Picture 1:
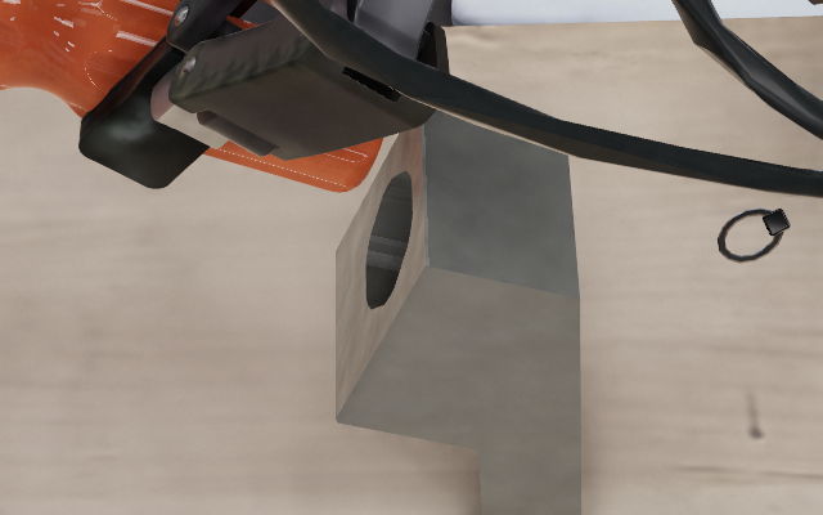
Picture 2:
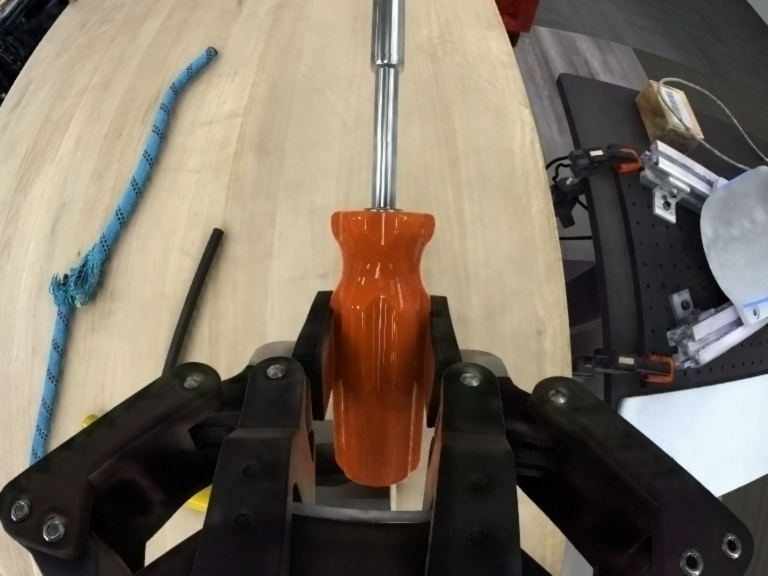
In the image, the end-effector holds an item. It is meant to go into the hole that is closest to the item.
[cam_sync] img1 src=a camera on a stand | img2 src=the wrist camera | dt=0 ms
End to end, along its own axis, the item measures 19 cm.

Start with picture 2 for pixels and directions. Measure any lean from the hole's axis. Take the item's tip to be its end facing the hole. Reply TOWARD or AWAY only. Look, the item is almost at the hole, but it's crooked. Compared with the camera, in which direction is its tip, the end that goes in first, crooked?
AWAY
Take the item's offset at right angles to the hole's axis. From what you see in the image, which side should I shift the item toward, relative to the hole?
The left
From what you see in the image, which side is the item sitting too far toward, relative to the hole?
The right
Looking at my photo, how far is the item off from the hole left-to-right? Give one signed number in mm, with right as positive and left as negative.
+18.1 mm
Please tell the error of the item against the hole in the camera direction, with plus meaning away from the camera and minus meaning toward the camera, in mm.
-13.5 mm
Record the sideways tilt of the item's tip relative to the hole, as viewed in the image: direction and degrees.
Left, 4°
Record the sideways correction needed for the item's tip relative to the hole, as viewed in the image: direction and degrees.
Right, 4°
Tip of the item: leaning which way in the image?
Left
